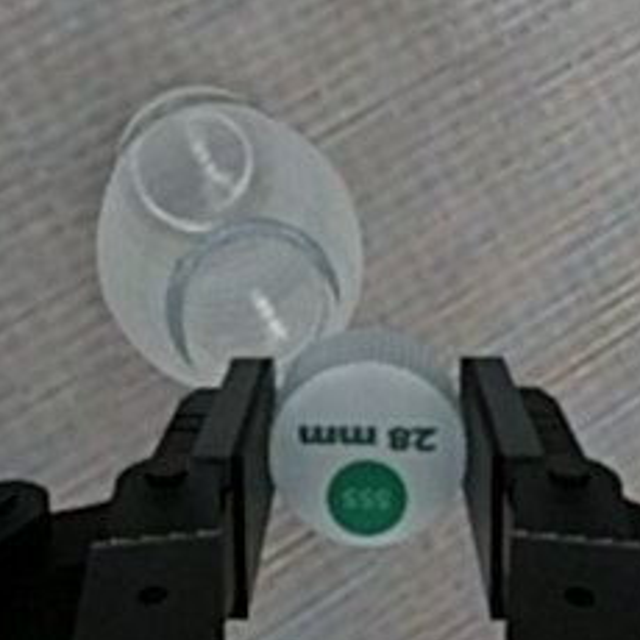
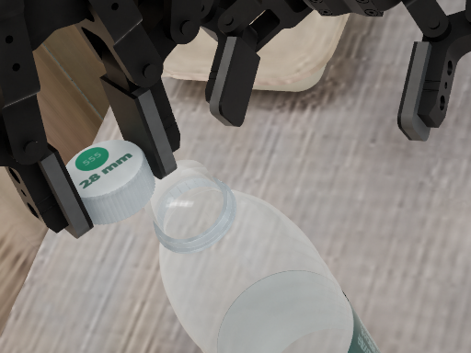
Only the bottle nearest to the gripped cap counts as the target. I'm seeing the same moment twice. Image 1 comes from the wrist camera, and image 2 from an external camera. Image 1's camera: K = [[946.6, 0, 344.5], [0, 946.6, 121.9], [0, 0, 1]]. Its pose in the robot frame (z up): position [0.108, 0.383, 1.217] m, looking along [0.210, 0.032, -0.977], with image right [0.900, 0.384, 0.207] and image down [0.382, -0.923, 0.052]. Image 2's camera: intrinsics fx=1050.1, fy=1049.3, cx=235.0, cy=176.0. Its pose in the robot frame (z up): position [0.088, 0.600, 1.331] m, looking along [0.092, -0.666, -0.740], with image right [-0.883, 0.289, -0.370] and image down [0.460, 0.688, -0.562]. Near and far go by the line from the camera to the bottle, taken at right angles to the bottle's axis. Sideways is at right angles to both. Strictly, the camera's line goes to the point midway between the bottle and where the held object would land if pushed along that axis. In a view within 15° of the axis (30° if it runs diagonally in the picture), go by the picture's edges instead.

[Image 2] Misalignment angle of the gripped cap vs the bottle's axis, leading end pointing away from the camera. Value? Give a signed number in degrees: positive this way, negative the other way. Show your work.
Leading end at (113, 194)
10 mm back along its center line: (104, 173)
If it were straight, that would be at (100, 178)
The difference has a component of 1.9 px away from the camera
At about 1.99 px/mm, that's 1.9 / 1.99 = 1.0 mm
Its back end leans asin(1.0 / 10) = 6° that way, so its leading end points toward the camera
Answer: -6
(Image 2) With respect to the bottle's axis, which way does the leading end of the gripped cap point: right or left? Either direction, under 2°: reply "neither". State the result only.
left
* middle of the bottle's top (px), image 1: (264, 329)
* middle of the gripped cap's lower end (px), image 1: (367, 417)
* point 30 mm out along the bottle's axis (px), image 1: (291, 388)
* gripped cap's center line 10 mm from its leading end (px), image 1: (367, 444)
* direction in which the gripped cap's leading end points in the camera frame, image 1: [0.02, -0.11, 0.99]
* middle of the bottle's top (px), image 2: (176, 189)
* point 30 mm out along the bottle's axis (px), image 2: (138, 139)
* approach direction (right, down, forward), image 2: [0.37, 0.56, 0.74]
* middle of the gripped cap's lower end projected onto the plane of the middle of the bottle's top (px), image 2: (121, 203)
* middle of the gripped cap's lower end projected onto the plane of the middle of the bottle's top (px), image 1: (359, 405)
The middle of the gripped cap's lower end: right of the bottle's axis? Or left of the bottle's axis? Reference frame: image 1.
right
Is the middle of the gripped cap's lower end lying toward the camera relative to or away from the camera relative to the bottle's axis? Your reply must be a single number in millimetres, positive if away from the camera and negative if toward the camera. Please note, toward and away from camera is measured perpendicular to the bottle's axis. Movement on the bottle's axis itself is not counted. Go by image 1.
20.2
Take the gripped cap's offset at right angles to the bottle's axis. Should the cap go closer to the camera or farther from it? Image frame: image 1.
Closer
